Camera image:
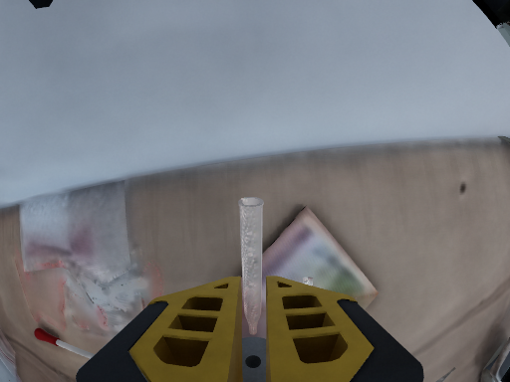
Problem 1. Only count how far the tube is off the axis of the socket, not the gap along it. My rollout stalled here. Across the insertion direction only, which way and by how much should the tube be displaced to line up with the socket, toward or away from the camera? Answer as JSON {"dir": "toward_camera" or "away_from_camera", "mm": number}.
{"dir": "away_from_camera", "mm": 2.2}

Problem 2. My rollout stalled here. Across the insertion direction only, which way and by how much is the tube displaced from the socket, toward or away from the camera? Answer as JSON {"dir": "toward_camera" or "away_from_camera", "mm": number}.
{"dir": "toward_camera", "mm": 2.2}

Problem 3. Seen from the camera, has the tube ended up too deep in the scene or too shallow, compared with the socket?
Too shallow
